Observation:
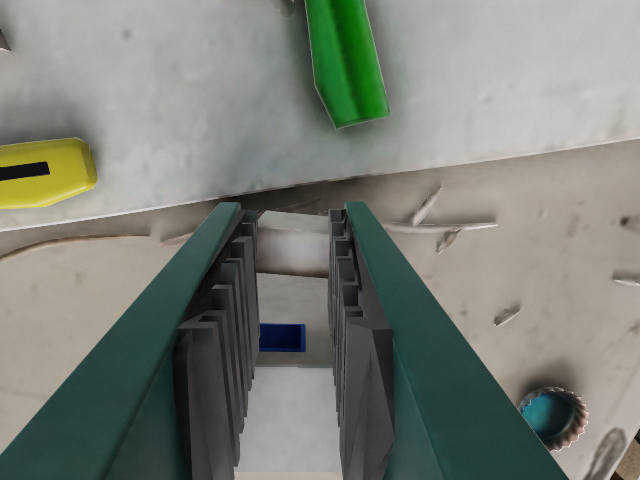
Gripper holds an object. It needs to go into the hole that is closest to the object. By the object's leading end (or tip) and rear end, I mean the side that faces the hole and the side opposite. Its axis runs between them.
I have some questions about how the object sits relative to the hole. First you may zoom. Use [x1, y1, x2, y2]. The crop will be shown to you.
[110, 120, 420, 430]
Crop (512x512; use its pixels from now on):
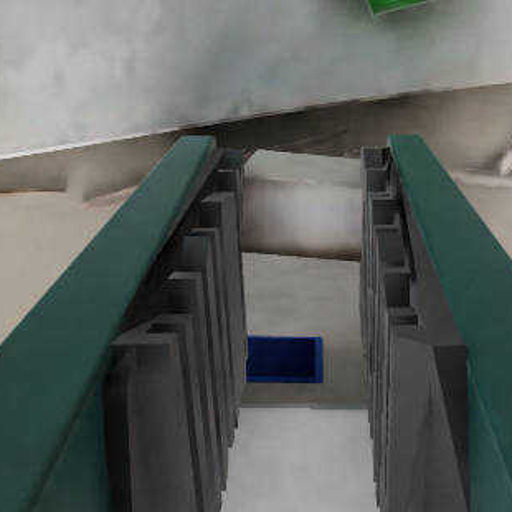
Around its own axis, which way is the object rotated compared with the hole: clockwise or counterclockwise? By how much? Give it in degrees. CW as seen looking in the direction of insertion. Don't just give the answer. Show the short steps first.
Across its leading end, its midline runs from (240, 234) to (377, 245)
Matched to the hole, that would run from (238, 239) to (377, 241)
So it's rolled about 9° clockwise
Final answer: Clockwise, 9 degrees
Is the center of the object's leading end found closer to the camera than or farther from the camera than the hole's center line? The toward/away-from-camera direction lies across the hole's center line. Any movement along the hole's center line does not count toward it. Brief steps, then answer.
Leading end at (308, 240), hole at (243, 357)
Gap along the axis ≈ 17.0 mm
Pushed straight in, it lands at (305, 360)
Its miss has a component of 3.6 px closer to the camera
Scale that way ≈ 3.38 px/mm
Offset = 3.6 / 3.38 = 1.1 mm
Final answer: Closer
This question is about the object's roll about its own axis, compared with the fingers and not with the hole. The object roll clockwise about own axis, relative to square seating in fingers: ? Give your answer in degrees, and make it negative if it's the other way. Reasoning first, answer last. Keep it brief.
Across its leading end, its midline runs from (240, 234) to (377, 245)
Square in the fingers, that would run from (238, 239) to (377, 241)
So it's rolled about 10° clockwise
Final answer: 10
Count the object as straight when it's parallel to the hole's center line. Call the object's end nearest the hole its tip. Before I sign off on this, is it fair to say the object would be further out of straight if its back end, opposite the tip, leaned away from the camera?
No
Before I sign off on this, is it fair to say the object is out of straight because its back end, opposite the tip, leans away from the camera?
No
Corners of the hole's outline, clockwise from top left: (179, 336), (316, 338), (315, 380), (158, 378)
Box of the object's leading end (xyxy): [228, 219, 381, 264]
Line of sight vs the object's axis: 65 degrees
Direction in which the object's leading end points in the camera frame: [-0.03, 0.93, 0.36]
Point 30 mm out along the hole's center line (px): (243, 139)
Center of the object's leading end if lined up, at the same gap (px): (243, 237)
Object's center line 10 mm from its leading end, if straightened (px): (310, 164)
